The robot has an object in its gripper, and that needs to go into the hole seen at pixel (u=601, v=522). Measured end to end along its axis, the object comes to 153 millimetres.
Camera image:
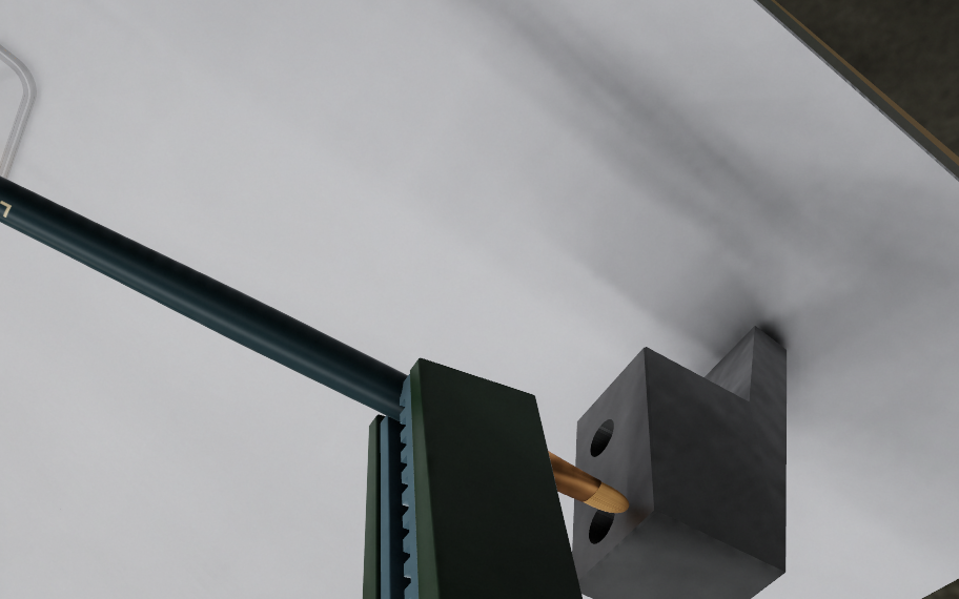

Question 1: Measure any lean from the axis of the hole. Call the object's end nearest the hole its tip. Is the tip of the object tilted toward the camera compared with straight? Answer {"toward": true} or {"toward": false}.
{"toward": false}
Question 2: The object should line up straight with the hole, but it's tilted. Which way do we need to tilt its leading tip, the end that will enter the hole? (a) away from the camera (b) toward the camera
b
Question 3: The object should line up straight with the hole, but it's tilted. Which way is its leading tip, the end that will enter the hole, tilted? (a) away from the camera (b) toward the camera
a
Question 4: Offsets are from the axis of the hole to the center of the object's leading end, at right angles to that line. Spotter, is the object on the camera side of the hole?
Yes
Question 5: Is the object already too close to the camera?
Yes
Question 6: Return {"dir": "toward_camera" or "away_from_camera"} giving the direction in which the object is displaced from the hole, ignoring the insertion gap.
{"dir": "toward_camera"}
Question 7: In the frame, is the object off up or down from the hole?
up
